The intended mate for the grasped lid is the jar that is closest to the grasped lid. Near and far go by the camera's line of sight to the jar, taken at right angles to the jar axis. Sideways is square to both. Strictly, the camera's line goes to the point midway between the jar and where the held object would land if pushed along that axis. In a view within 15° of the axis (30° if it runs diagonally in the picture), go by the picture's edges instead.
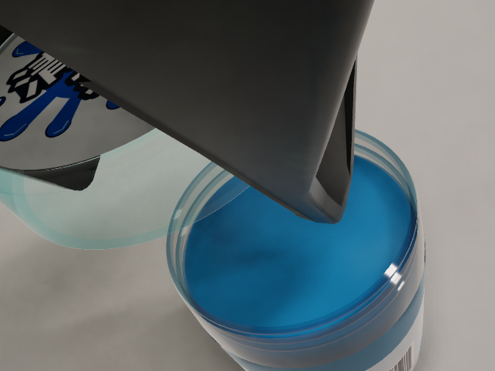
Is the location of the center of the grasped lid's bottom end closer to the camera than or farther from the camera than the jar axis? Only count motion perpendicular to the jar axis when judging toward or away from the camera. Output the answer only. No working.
Farther
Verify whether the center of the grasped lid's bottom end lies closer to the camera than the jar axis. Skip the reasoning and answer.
No
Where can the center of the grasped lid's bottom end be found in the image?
[154, 112]
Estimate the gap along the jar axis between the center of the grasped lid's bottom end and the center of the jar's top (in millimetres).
34.1
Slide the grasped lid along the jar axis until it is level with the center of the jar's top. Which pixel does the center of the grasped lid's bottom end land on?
[216, 214]
